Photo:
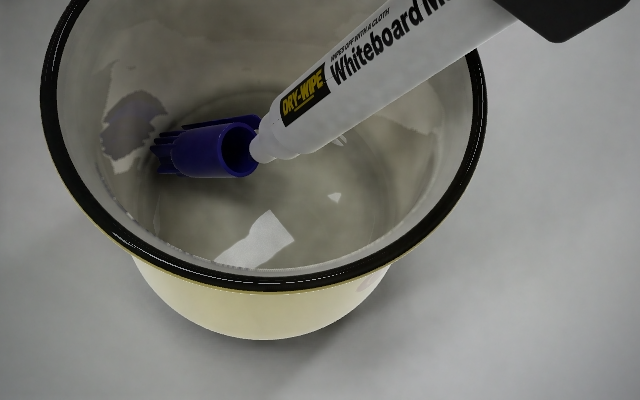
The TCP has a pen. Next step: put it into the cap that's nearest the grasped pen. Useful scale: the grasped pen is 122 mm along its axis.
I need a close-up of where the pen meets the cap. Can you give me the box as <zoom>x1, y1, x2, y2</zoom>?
<zoom>120, 40, 320, 240</zoom>
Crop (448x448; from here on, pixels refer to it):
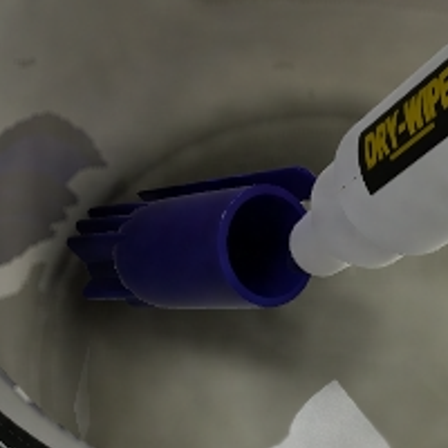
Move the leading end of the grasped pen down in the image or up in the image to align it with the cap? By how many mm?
2.6 mm up
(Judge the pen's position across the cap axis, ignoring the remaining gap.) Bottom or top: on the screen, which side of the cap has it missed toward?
bottom
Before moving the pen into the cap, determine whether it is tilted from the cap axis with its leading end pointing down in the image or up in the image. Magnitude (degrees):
16 deg down
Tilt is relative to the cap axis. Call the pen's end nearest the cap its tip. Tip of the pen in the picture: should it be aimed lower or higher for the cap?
higher
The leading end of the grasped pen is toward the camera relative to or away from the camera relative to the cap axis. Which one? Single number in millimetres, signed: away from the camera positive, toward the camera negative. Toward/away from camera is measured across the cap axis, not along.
-5.5
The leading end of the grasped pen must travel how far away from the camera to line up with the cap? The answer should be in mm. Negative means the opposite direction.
5.5
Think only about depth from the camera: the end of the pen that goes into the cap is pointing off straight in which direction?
Away from the camera
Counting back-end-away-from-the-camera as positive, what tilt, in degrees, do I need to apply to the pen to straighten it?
13 degrees
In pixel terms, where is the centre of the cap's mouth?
(269,245)
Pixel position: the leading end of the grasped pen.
(293,265)
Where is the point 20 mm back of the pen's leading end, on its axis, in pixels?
(365,211)
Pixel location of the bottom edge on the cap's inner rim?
(274,297)
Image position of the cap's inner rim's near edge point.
(226,248)
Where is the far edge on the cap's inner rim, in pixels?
(310,243)
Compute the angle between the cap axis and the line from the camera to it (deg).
37
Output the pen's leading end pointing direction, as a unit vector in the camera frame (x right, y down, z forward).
[-0.48, 0.24, 0.85]
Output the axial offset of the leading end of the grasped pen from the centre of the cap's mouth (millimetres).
11.5
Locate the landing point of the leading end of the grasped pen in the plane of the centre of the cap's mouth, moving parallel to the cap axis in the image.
(236,269)
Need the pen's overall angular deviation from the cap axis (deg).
20
